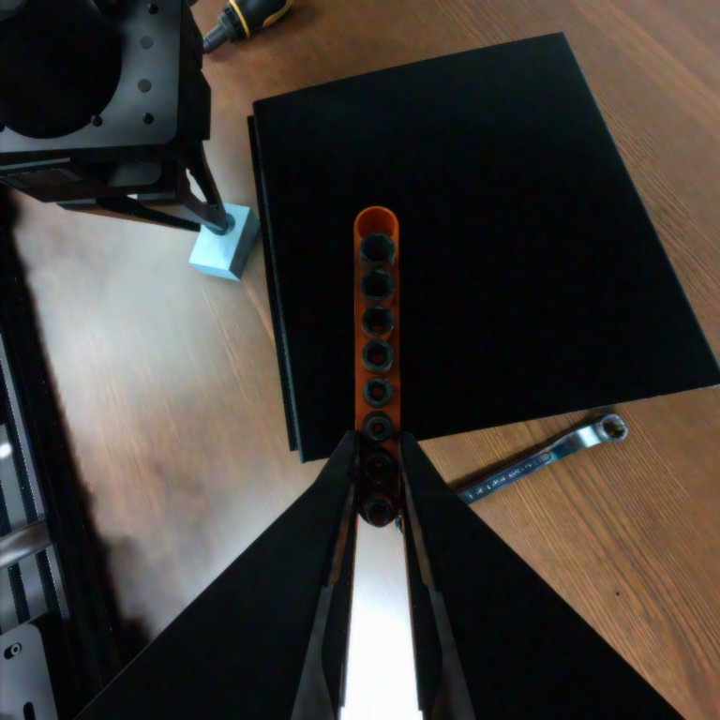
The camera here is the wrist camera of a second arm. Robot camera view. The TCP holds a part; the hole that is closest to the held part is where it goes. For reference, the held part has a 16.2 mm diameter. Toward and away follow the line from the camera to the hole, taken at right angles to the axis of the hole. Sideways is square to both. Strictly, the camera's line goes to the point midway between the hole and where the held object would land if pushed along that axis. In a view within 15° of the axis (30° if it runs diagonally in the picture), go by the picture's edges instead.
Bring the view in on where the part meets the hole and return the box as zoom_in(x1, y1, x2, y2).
zoom_in(160, 190, 260, 290)
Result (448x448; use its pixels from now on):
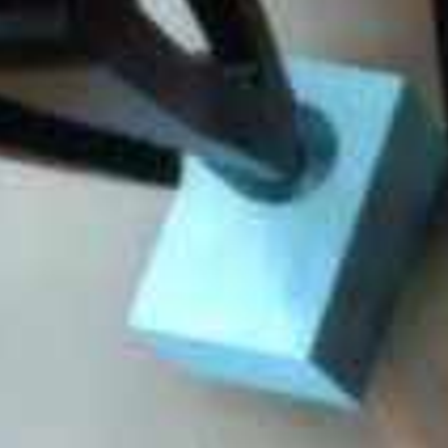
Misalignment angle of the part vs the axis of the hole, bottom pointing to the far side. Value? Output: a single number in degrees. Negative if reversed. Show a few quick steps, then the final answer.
Bottom at (267, 161)
10 mm back along its center line: (231, 126)
If it were straight, that would be at (232, 121)
The difference has a component of 3.5 px to the near side
At about 4.91 px/mm, that's 3.5 / 4.91 = 0.7 mm
Its top leans asin(0.7 / 10) = 4° that way, so its bottom points to the far side
Final answer: +4
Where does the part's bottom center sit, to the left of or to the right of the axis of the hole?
left
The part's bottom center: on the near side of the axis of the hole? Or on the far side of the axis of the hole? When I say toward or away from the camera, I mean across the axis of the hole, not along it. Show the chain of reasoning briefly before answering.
Bottom at (267, 161), hole at (282, 152)
Gap along the axis ≈ 4.2 mm
Pushed straight in, it lands at (280, 176)
Its miss has a component of 18.3 px to the near side
Scale that way ≈ 4.64 px/mm
Offset = 18.3 / 4.64 = 3.9 mm
Final answer: near side
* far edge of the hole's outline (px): (250, 114)
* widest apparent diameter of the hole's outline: 118 px
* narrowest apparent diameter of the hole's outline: 98 px
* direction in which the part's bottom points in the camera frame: [0.08, 0.09, 0.99]
